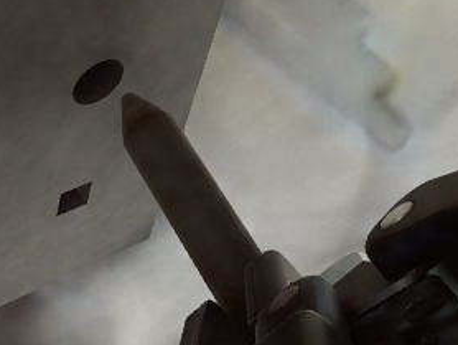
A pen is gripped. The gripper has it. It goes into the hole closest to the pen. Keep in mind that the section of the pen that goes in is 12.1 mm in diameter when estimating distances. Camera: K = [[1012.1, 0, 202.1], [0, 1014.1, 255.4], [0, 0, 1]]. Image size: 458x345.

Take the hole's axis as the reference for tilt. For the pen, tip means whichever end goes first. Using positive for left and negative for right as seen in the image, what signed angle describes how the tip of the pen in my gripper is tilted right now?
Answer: -5.2°
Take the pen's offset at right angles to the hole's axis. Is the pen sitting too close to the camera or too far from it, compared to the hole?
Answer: Too close
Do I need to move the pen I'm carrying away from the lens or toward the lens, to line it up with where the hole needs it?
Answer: I need to move it away from the lens.
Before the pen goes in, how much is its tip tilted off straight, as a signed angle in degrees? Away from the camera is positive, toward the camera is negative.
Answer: +13.4°
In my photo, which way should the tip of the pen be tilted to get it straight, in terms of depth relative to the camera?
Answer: Toward the camera
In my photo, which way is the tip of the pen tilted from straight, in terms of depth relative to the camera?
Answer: Away from the camera
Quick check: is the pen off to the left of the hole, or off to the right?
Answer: It's off to the right.
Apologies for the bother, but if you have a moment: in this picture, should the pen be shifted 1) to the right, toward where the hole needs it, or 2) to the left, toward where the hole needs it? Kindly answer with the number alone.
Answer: 2
